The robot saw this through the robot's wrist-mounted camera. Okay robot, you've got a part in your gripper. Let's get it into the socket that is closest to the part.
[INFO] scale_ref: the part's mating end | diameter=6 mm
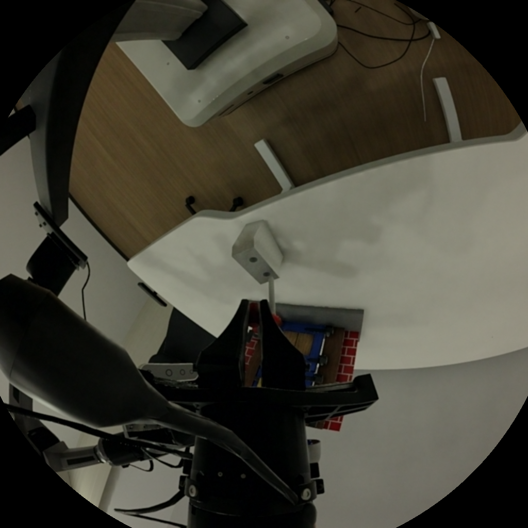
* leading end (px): (271, 276)
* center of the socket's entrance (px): (266, 274)
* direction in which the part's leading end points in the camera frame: [0.00, -0.70, 0.72]
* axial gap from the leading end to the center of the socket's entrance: 5.6 mm
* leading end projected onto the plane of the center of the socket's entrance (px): (270, 272)
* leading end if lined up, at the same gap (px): (267, 278)
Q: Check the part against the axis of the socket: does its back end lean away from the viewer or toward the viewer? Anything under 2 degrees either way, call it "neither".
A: toward
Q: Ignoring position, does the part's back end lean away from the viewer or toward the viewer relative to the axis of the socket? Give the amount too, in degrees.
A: toward, 7 degrees
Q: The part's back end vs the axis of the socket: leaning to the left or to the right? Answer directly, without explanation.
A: left
